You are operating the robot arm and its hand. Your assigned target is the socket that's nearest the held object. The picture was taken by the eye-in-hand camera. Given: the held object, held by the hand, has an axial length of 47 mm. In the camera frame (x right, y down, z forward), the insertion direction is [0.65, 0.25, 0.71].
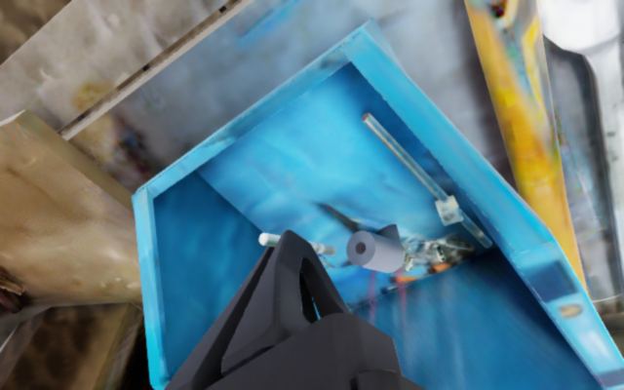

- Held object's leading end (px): (332, 251)
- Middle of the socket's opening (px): (360, 248)
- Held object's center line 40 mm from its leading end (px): (274, 241)
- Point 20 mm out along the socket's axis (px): (336, 241)
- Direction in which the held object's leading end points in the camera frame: [0.63, 0.20, 0.75]
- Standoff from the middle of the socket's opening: 18.8 mm
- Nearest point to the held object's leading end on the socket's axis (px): (338, 241)
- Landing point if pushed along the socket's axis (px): (355, 256)
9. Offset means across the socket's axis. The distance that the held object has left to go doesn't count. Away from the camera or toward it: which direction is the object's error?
Away from the camera.
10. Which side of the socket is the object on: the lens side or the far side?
the far side
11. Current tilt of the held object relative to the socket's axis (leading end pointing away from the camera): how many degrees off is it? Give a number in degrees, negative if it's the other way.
2.8
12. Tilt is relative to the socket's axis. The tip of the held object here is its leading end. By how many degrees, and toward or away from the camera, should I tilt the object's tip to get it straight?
2.8 degrees, toward the camera.
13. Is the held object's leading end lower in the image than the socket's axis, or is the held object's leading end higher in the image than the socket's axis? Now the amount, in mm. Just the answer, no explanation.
Lower, 5.0 mm
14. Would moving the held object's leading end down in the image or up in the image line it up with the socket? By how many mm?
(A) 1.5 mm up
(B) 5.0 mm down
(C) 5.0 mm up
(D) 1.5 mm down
C
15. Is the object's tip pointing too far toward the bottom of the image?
No
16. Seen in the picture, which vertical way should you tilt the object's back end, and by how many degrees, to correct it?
Up, 2.6°
